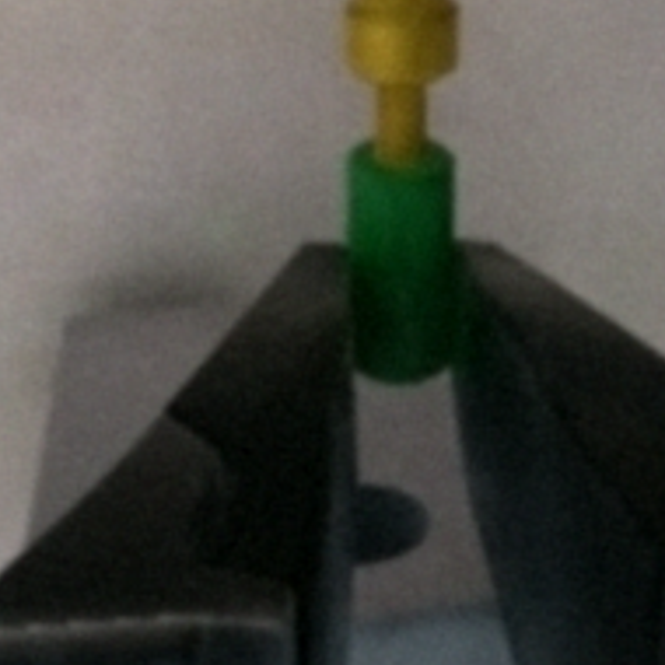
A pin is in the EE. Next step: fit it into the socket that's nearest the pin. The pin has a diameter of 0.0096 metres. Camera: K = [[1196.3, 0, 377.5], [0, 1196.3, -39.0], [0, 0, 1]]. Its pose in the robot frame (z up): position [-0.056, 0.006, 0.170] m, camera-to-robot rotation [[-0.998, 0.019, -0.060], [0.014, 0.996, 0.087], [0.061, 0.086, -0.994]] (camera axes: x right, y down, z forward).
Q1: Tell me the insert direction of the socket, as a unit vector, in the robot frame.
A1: [0.00, 1.00, 0.00]

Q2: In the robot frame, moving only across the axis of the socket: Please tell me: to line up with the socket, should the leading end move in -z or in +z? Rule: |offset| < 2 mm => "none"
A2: -z

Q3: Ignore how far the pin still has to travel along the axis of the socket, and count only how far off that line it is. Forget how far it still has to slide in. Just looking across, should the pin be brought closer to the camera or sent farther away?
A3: farther away

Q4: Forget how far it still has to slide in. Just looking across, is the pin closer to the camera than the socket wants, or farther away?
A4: closer

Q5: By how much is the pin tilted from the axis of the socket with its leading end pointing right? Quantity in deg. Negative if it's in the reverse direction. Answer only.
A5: -0.8

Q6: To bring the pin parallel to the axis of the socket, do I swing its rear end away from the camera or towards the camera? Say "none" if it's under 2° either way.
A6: Away

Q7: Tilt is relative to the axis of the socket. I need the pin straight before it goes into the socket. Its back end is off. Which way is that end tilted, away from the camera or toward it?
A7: Toward the camera.

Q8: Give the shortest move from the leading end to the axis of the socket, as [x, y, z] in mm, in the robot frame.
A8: [3.9, 0.0, -3.7]

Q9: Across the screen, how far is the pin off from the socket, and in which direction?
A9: 4.0 mm to the right

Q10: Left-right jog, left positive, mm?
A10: 4.0 mm
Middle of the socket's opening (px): (357, 522)
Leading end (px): (398, 356)
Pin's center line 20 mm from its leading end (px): (400, 155)
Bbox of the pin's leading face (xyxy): [345, 325, 451, 389]
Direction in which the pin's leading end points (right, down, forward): [0.00, 0.96, 0.29]
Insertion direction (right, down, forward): [0.01, 1.00, 0.09]
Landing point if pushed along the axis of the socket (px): (401, 542)
